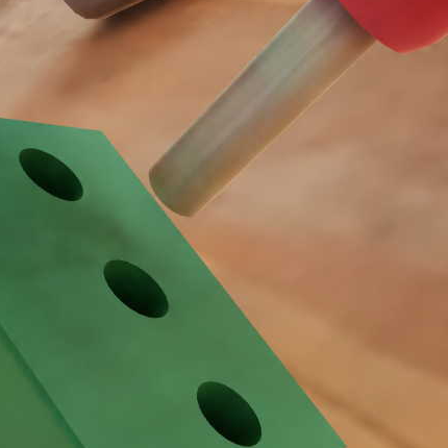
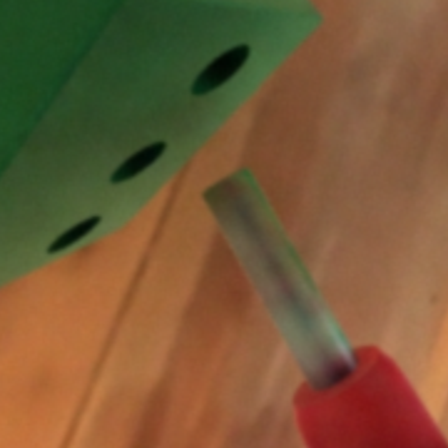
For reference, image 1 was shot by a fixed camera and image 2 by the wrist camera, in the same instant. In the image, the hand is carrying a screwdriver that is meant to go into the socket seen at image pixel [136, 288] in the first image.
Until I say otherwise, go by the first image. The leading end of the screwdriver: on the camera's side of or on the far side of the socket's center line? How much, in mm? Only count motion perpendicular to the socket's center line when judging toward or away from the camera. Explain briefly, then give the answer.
The first image: leading end at (173, 191), socket at (136, 288)
The second image: leading end at (224, 181), socket at (139, 162)
Let g be the gap along the axis, d the offset away from the first image's camera, and s the offset to the right in the first image
s ≈ -3.9 mm
In the first image it looks 11.7 mm out along the axis: 0.87 g + 0.49 d + 0.01 s = 11.7
In the second image it looks 7.7 mm across the axis (right is positive): 0.92 d - 0.4 s = 7.7
Solving: g = 9.7 mm, d = 6.7 mm
Answer: 6.7 mm to the far side

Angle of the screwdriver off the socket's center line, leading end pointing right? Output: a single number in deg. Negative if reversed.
-5

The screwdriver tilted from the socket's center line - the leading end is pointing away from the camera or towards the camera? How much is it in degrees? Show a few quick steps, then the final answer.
If it were straight, the screwdriver would be seen about 67° from end-on
It's seen about 59° from end-on
Its rear end leans 67 - 59 = 8° towards the camera, so its leading end points away from the camera
Answer: 8 degrees away

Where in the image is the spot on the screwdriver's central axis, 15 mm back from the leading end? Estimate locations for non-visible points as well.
(256, 107)

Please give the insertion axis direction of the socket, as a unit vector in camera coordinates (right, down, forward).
[-0.60, 0.62, 0.52]

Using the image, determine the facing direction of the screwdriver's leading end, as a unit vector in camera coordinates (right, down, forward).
[-0.62, 0.49, 0.61]

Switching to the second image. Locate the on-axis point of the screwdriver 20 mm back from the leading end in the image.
(295, 304)

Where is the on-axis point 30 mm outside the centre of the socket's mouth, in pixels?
(272, 329)

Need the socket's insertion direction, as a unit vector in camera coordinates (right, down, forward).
[-0.63, -0.77, 0.06]

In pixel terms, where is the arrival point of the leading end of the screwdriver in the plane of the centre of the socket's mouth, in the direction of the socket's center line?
(182, 129)

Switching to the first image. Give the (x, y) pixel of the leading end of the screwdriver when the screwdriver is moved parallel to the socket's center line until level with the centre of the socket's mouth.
(128, 247)

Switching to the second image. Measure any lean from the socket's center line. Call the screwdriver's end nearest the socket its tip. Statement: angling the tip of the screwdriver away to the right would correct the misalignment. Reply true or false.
false

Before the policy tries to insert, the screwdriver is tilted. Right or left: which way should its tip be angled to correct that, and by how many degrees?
Left, 9 degrees

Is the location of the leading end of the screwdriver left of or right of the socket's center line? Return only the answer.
Right

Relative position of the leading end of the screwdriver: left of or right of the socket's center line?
Right
